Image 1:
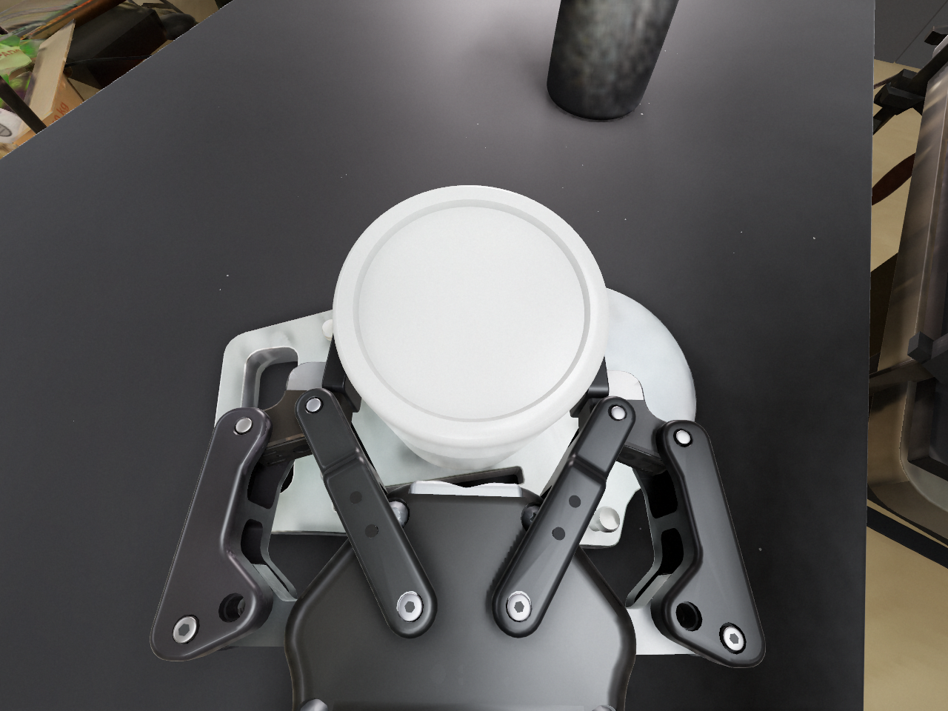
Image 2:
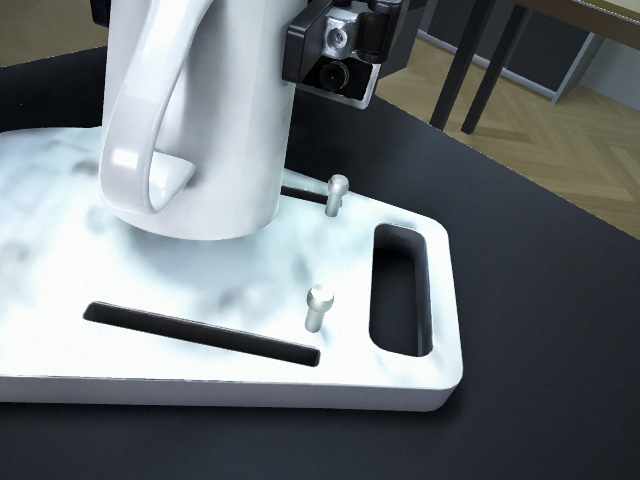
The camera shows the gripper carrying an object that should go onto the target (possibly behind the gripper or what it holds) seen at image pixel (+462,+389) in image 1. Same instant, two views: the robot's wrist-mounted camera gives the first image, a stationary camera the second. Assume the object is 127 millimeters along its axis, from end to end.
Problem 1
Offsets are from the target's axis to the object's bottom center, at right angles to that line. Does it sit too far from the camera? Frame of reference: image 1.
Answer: No.
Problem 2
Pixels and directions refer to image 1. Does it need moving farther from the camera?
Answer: Yes.
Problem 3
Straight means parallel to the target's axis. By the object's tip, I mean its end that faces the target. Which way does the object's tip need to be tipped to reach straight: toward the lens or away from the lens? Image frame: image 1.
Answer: Toward the lens, by 13°.
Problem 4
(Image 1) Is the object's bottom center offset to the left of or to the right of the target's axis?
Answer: Right
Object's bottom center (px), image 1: [464, 388]
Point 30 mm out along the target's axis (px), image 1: [462, 367]
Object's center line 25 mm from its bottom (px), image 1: [465, 379]
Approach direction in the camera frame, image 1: [-0.03, 0.45, 0.89]
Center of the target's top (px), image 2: [187, 235]
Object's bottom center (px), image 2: [192, 194]
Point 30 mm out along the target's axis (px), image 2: [187, 189]
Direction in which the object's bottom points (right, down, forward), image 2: [-0.23, 0.84, 0.50]
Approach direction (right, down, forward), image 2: [-0.18, 0.71, 0.68]
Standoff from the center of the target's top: 20.5 mm
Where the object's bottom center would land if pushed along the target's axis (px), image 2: [192, 225]
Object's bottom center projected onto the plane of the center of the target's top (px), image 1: [464, 402]
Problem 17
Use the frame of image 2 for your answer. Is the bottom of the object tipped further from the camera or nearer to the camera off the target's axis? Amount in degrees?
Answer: 12° nearer
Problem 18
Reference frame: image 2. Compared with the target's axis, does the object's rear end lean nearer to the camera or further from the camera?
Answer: Further
